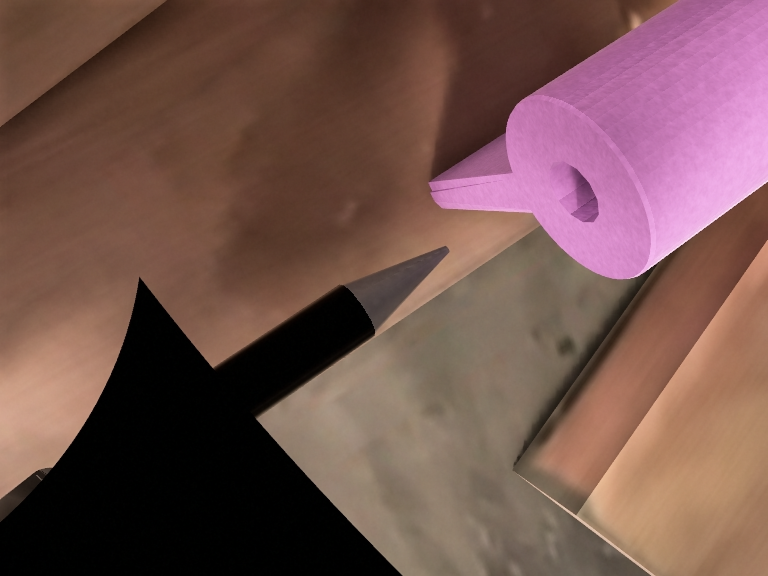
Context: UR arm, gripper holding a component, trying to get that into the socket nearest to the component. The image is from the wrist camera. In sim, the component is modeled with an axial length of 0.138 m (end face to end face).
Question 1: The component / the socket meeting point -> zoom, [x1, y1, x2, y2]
[300, 0, 740, 440]
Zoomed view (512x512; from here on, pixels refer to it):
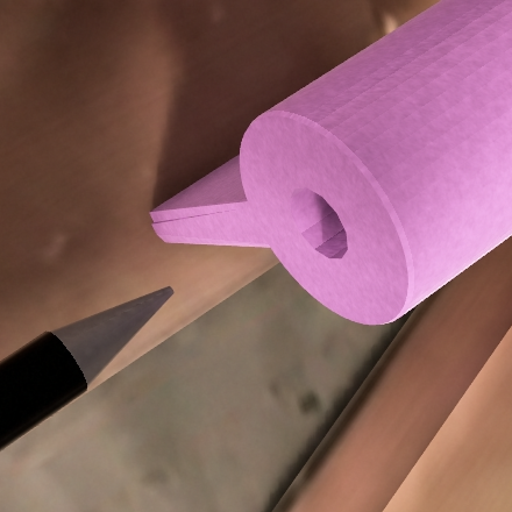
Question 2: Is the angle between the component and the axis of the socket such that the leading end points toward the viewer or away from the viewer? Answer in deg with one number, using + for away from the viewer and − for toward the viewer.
-1
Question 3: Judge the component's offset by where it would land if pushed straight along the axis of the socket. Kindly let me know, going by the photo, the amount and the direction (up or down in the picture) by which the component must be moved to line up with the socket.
Down, 3 mm
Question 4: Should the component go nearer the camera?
Yes
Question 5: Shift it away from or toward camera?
Toward
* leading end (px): x=171, y=289
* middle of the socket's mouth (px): x=318, y=223
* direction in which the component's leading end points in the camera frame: [0.80, -0.54, 0.25]
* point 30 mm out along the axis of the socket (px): x=97, y=374
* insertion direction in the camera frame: [0.80, -0.54, 0.26]
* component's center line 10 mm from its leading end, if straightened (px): x=97, y=339
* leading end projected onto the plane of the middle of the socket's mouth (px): x=289, y=210
